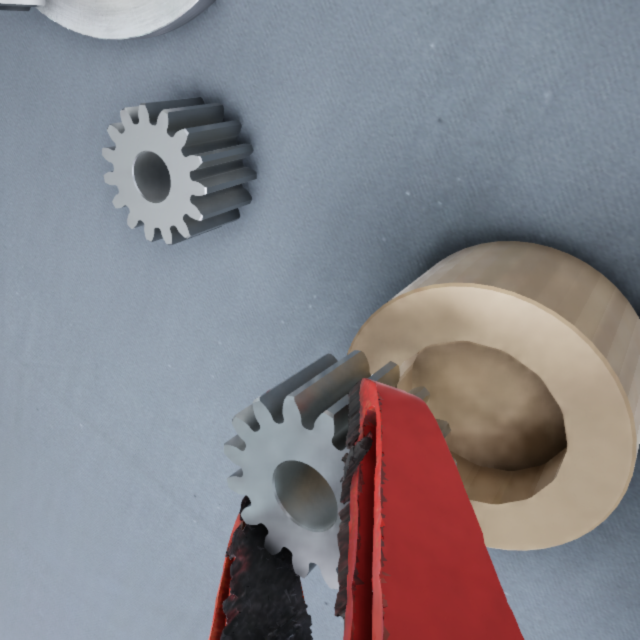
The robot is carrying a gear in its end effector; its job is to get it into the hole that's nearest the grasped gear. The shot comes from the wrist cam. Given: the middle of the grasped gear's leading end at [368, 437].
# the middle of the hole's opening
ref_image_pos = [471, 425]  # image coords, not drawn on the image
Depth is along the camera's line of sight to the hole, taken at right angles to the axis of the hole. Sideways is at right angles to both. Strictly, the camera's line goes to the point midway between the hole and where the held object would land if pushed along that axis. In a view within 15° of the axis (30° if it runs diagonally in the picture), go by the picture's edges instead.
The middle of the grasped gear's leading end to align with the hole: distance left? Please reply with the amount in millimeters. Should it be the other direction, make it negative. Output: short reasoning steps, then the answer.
Leading end at [368, 437], hole at [471, 425]
Gap along the axis ≈ 19.7 mm
Pushed straight in, it lands at [403, 398]
Its miss has a component of 69.5 px left
Scale that way ≈ 4.21 px/mm
Offset = 69.5 / 4.21 = 16.5 mm
Answer: -16.5

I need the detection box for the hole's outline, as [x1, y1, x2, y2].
[388, 341, 567, 504]

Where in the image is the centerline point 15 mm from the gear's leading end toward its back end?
[332, 470]

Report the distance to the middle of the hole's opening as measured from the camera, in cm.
15.8 cm

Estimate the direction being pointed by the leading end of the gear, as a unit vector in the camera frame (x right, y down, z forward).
[0.56, -0.31, 0.77]
